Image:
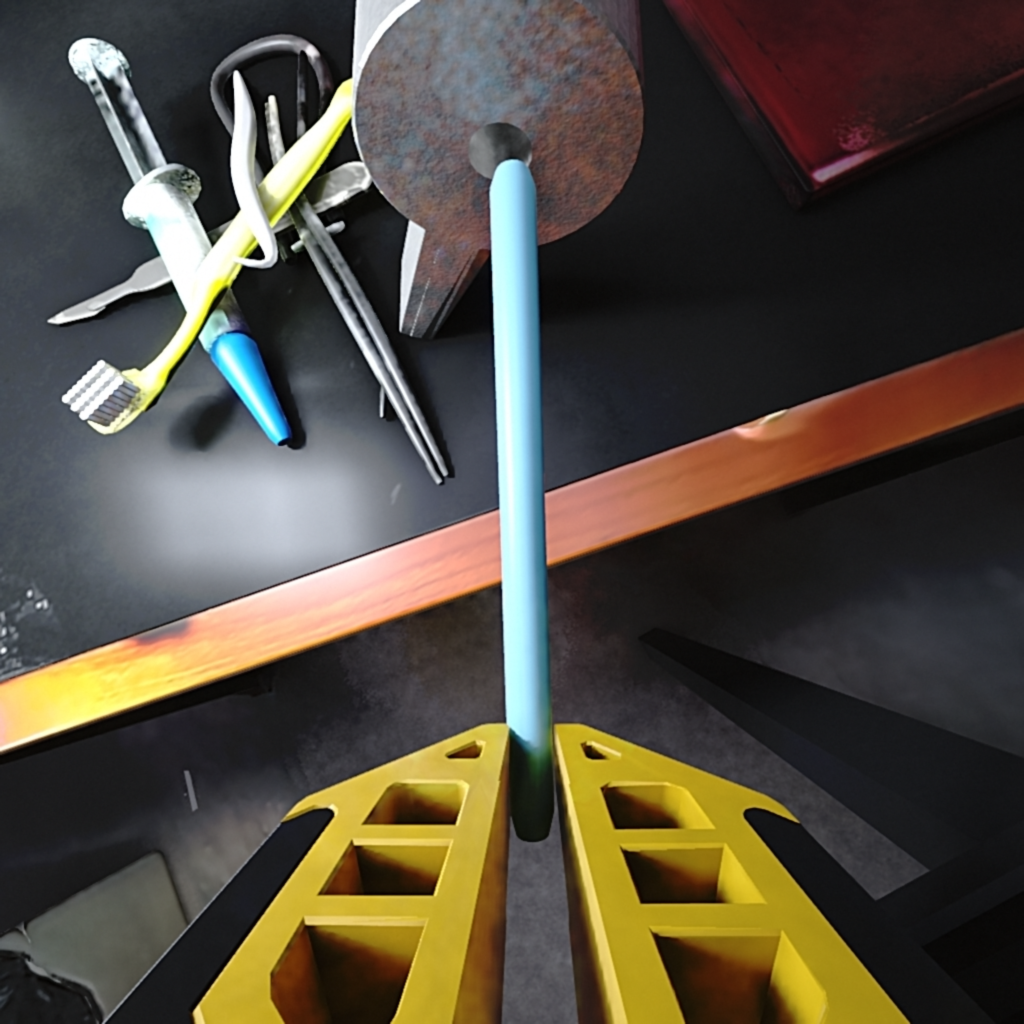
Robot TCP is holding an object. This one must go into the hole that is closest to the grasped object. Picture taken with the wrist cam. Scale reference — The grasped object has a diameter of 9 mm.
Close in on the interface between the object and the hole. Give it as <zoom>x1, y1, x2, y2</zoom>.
<zoom>340, 0, 710, 370</zoom>
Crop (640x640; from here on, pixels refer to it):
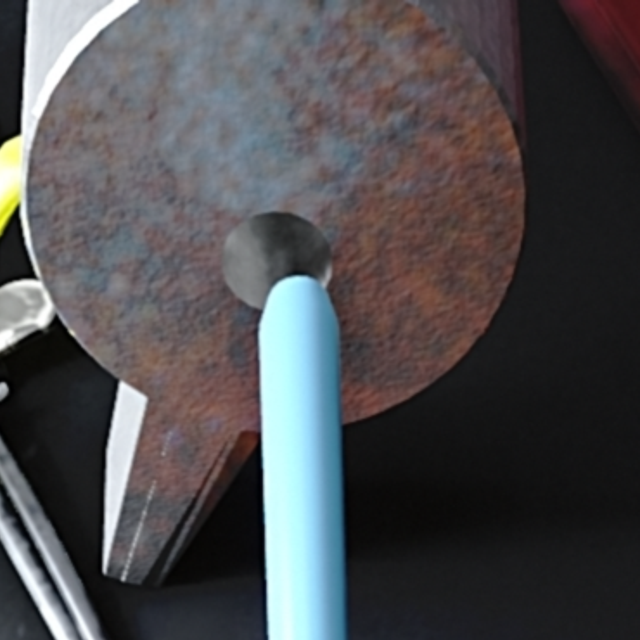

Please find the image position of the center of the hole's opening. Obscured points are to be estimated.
[277, 264]

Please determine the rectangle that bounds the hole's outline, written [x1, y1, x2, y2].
[221, 211, 332, 311]

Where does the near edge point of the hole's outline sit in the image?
[275, 211]

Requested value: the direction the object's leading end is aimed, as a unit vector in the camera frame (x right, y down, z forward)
[-0.03, -0.99, 0.10]

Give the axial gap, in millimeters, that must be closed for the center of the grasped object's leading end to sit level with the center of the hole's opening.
8.3 mm

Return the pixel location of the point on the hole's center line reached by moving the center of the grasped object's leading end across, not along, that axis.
[277, 324]

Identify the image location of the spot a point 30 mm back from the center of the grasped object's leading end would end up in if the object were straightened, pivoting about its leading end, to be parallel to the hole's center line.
[301, 539]

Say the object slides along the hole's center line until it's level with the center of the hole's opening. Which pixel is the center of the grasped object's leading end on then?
[297, 239]

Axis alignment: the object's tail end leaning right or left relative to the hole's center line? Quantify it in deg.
right, 1°

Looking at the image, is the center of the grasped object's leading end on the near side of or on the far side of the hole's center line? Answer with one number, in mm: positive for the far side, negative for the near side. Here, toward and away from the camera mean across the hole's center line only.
-3.3

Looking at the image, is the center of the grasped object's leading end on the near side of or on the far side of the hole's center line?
near side

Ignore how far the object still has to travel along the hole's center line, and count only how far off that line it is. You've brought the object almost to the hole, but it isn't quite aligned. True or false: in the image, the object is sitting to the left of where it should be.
False

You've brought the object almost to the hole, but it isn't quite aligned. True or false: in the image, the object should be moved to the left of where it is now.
True

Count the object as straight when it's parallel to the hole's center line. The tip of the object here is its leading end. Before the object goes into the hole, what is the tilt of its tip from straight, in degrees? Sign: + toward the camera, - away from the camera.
+4°

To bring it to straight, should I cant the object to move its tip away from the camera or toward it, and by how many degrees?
Tip away from the camera, 4°
